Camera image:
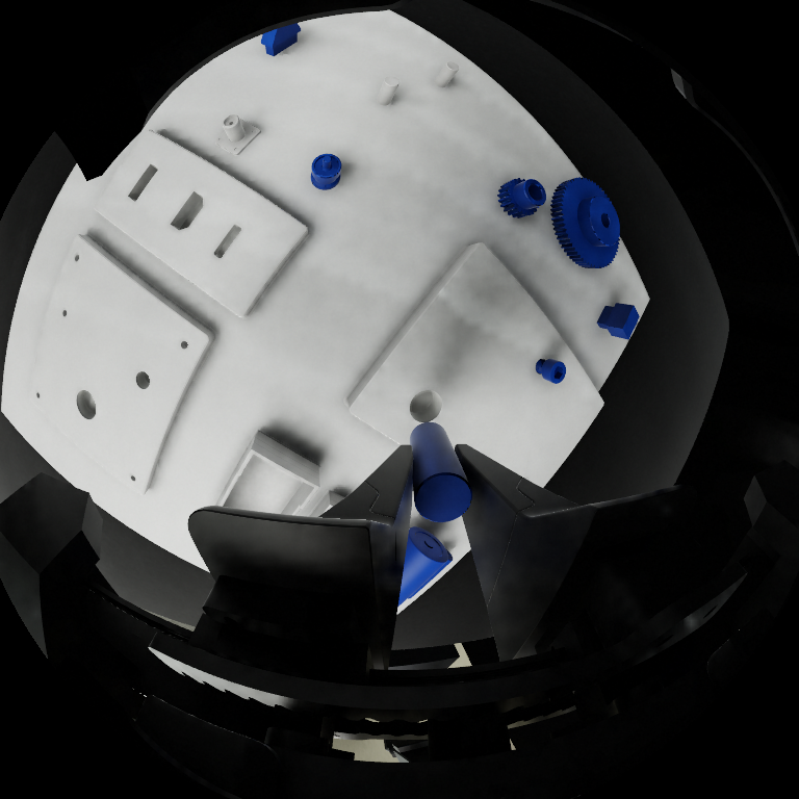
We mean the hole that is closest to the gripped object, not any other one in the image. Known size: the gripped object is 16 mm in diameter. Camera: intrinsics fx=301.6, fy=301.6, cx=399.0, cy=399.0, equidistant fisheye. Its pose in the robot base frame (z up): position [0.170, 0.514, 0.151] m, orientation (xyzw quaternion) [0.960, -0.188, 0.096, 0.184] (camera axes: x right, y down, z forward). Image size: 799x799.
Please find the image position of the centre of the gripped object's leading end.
(428, 439)
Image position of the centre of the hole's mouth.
(426, 406)
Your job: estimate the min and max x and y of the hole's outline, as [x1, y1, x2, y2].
[410, 390, 441, 422]
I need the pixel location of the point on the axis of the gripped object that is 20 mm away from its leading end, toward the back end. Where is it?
(433, 458)
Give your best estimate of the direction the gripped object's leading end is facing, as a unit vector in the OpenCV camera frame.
[0.01, -0.20, 0.98]
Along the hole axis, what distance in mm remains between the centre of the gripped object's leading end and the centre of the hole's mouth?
25 mm
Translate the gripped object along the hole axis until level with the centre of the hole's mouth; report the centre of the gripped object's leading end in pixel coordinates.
(411, 417)
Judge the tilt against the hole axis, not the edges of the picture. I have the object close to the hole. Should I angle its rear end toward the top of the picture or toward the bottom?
Bottom
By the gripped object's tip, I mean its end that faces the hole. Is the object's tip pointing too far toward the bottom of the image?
Yes
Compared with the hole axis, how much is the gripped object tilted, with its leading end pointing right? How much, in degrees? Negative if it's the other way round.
15
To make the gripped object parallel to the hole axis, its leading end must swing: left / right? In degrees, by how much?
15° left
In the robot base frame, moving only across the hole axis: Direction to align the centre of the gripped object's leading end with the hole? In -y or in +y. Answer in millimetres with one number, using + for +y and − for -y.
2
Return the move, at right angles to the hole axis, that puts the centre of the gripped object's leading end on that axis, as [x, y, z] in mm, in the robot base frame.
[8.9, 2.3, 0.0]
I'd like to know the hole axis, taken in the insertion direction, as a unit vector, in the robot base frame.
[0.00, 0.00, -1.00]
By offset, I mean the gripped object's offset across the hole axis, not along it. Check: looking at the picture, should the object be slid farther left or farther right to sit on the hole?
Farther right
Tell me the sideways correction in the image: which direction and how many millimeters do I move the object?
Right, 8 mm
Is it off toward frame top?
No
